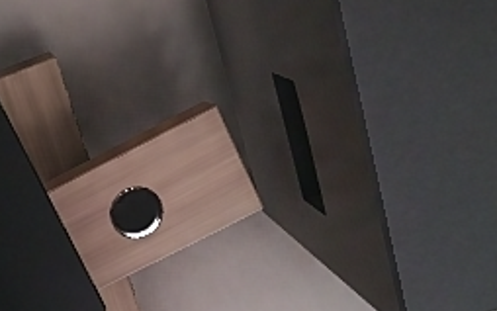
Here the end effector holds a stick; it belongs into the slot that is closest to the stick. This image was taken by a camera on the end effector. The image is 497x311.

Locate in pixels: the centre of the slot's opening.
(299, 144)
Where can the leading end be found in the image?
(234, 153)
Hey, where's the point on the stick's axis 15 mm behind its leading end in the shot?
(144, 199)
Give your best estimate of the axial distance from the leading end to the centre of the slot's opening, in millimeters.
5.6 mm
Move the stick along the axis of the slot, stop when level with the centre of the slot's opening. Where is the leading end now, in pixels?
(271, 140)
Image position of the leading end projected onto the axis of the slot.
(259, 158)
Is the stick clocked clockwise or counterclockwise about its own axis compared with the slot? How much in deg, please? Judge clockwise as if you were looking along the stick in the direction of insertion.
Counterclockwise, 4.3°
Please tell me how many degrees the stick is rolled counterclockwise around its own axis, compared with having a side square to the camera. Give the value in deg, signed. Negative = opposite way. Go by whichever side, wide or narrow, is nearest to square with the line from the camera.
-15.7
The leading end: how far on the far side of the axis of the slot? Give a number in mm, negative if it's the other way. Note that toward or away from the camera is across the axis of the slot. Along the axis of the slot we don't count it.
12.9
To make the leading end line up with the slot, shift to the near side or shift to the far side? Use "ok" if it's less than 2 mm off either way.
Near side
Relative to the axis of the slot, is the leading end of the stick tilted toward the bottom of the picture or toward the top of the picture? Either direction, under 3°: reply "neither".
Up
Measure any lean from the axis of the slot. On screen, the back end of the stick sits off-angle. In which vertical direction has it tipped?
Down
